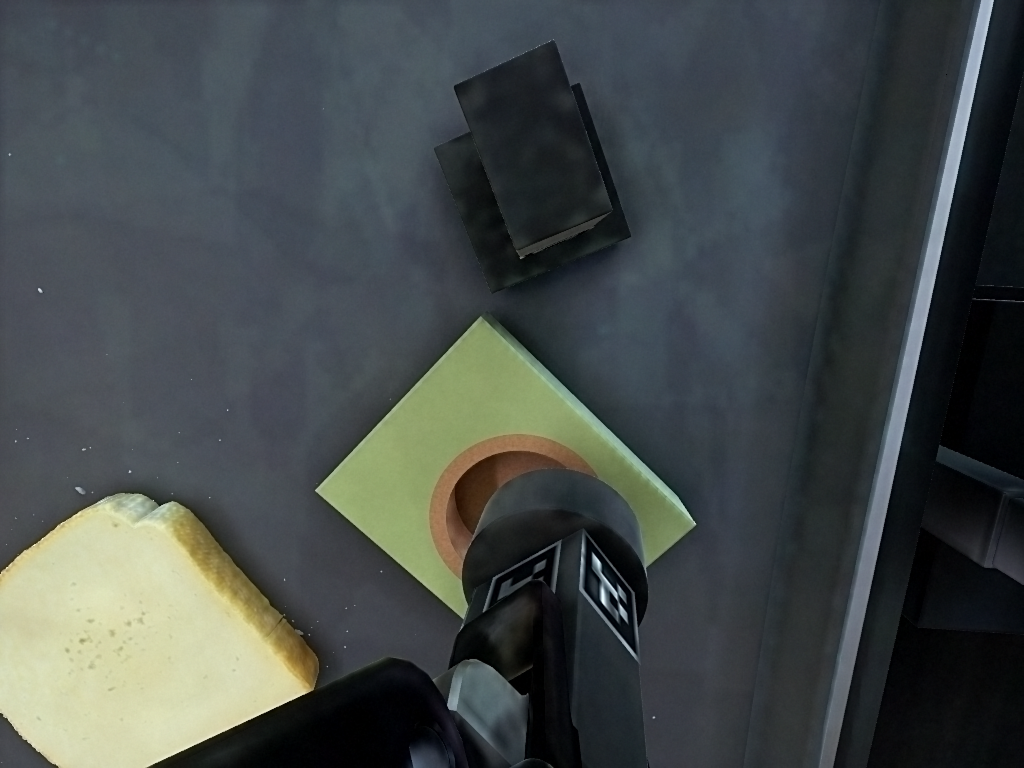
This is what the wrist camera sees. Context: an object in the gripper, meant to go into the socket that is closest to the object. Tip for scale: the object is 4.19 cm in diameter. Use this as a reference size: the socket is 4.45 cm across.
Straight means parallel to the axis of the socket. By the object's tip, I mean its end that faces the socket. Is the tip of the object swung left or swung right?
It's swung right.
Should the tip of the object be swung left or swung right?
It should be swung left.
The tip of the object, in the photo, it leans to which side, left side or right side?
right
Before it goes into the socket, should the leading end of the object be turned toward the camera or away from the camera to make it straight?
away
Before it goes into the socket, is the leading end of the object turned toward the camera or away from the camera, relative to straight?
toward
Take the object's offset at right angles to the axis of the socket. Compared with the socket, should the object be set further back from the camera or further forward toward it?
Further back
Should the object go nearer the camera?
No
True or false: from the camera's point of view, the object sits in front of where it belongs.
True
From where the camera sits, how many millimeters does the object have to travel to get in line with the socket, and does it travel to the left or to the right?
10.9 mm, to the left
